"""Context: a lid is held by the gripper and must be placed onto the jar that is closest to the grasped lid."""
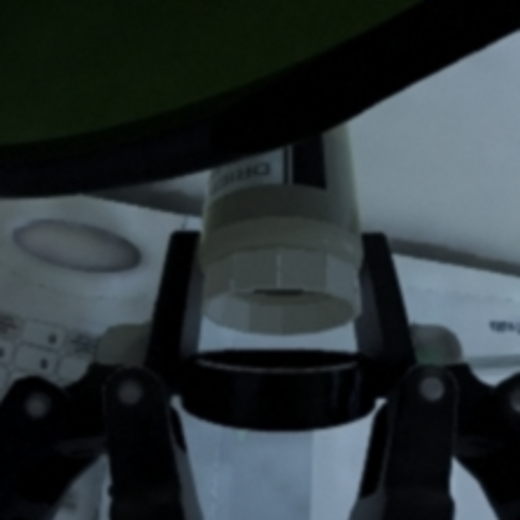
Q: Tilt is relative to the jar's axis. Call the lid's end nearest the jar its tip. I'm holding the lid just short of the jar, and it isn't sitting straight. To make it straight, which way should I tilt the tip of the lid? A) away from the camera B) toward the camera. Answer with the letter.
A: A
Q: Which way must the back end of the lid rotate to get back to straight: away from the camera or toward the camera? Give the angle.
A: Toward the camera, 19°
